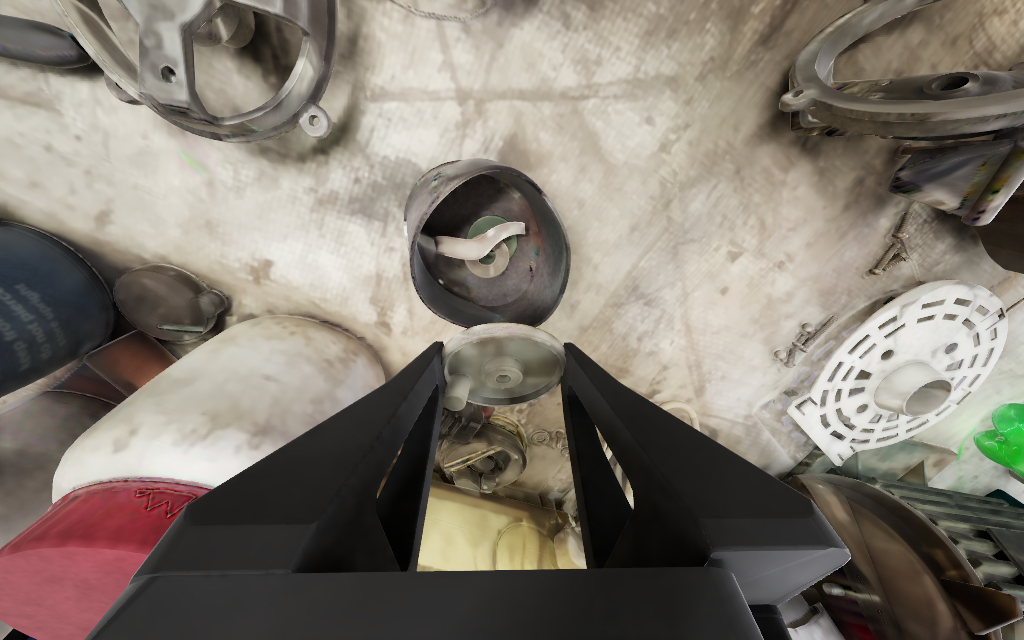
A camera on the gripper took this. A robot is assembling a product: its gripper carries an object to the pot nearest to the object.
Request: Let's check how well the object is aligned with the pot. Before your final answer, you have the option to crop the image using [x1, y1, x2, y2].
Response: [270, 70, 660, 460]
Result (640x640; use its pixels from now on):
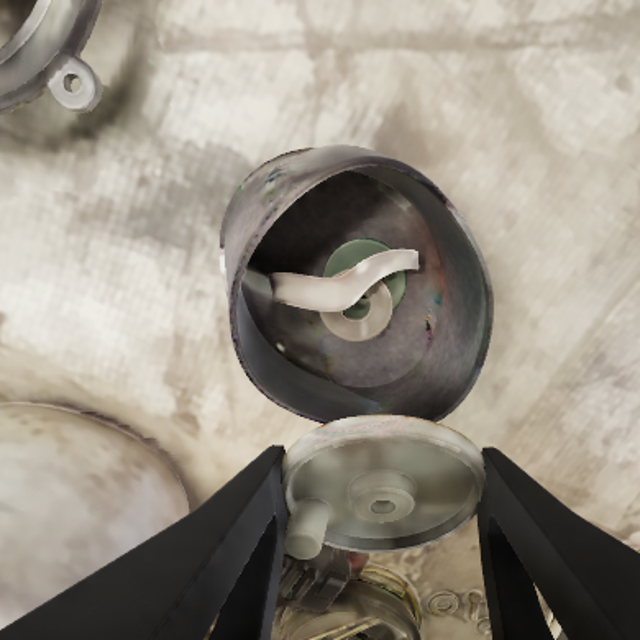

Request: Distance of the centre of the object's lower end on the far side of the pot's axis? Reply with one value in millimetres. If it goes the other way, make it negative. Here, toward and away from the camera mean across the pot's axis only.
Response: 23.8

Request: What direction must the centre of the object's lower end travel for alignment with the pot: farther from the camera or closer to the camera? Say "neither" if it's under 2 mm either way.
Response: closer

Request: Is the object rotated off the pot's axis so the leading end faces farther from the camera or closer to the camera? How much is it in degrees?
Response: closer, 18°

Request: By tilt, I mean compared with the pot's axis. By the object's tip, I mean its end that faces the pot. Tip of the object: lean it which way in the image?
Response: Left

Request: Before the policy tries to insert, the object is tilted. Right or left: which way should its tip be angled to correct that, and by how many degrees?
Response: Left, 3 degrees

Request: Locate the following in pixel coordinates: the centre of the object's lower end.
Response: (383, 478)

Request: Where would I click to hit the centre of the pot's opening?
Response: (370, 316)

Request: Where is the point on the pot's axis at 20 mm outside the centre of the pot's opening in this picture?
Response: (372, 343)

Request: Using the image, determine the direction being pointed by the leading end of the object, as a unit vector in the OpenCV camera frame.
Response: [-0.04, -0.72, 0.69]

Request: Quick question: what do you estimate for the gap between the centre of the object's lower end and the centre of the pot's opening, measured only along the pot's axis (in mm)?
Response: 40.1 mm

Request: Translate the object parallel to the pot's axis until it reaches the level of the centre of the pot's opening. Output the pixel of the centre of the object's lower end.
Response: (376, 397)
